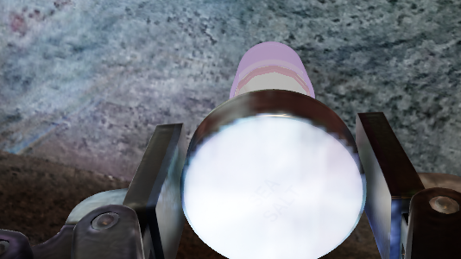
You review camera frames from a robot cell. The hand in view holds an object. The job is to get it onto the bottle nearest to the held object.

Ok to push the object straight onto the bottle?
Not yet. Swing the object's back end 10° toward the top of the picture, pivoting on its leading end. Shift the object 1 mm to the right and 11 mm toward the bottom of the picture. Then push it straight on.

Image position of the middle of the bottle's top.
[272, 109]

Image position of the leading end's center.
[272, 166]

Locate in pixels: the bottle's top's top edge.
[272, 69]

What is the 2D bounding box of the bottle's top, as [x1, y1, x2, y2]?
[232, 69, 313, 147]

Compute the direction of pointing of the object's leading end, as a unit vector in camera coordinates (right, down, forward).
[0.03, -0.42, 0.91]

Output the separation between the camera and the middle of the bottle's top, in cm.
22.5 cm

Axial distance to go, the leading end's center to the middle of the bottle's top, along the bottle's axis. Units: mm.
100 mm

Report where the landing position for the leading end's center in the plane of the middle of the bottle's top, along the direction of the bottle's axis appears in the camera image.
[269, 86]

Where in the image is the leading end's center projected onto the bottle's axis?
[276, 206]

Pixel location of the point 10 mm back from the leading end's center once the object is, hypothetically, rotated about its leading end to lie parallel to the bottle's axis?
[272, 182]
